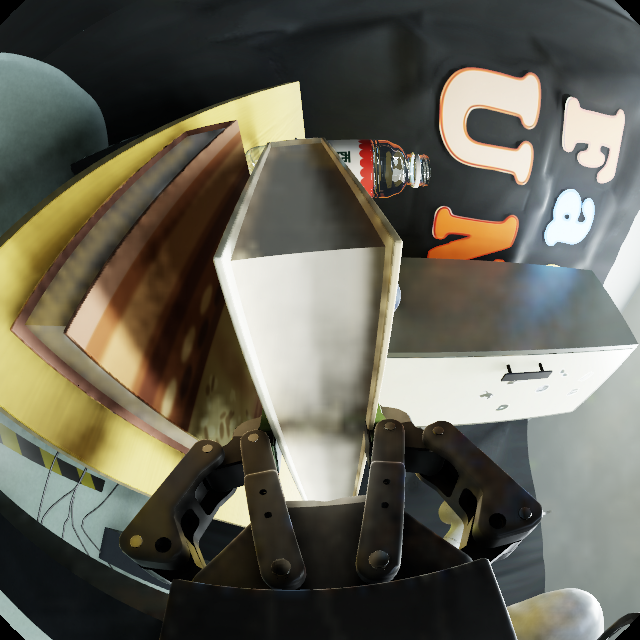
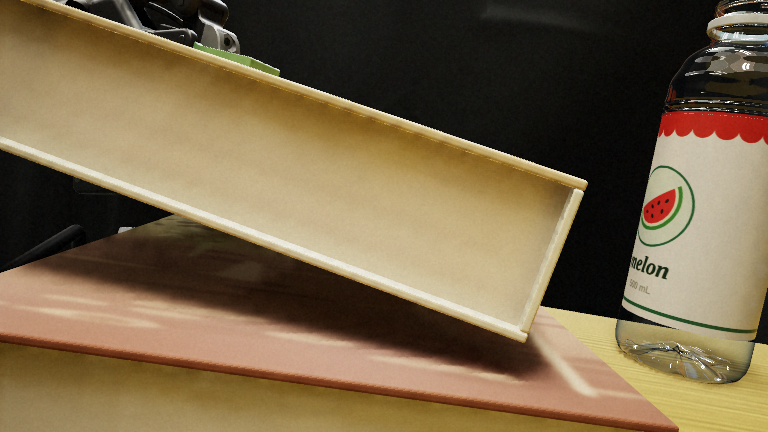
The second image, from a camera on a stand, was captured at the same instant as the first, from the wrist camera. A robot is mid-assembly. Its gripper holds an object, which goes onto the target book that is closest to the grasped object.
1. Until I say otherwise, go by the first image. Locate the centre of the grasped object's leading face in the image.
(284, 349)

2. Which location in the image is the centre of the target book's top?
(254, 345)

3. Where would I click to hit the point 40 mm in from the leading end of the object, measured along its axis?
(343, 343)

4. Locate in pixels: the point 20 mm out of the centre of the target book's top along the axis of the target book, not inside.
(280, 345)

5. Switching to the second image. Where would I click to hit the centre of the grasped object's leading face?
(322, 192)

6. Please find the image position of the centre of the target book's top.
(331, 253)

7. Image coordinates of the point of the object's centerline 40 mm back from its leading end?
(349, 109)

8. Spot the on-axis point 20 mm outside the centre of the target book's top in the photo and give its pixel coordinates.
(337, 210)

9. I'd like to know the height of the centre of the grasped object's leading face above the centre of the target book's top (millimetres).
26.0 mm

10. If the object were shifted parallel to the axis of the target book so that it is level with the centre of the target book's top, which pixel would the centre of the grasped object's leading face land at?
(314, 247)

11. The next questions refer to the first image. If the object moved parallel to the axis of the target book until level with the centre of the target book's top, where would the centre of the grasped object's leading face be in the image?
(248, 348)

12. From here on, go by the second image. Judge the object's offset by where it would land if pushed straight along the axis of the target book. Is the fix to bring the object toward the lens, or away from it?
Toward the lens, 9.2 mm.

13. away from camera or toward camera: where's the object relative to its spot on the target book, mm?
away from camera, 9.2 mm

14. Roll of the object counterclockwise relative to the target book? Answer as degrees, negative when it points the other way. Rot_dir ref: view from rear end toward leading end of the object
-9.9

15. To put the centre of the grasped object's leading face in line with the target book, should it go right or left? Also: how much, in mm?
right, 8.0 mm

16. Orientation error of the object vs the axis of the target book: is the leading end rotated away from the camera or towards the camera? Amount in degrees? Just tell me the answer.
away, 3.3°

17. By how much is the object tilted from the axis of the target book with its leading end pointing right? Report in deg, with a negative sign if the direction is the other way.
-9.1

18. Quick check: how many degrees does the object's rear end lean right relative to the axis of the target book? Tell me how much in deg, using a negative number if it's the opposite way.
+9.1

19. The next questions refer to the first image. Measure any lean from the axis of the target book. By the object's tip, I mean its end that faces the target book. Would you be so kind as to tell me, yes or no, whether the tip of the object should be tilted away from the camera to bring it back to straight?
Yes

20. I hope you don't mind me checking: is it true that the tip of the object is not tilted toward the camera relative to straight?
No
